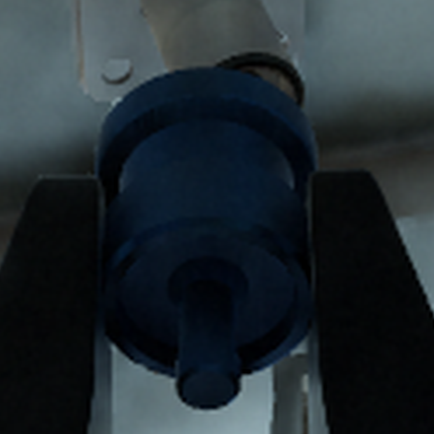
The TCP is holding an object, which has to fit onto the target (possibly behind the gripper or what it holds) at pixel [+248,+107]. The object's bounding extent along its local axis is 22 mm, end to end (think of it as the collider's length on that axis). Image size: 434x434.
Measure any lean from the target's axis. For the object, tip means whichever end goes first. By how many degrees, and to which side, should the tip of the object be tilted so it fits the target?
13° to the left

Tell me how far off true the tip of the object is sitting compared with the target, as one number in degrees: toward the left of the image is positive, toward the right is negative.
-13°

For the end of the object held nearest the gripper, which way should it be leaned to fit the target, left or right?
right

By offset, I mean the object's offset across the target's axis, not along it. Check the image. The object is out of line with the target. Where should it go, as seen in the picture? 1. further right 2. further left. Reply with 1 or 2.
1

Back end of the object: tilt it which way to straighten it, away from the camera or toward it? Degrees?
Away from the camera, 5°

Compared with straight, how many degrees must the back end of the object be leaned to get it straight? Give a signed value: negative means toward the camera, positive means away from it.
+5°

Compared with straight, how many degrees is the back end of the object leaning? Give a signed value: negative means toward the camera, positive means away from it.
-5°
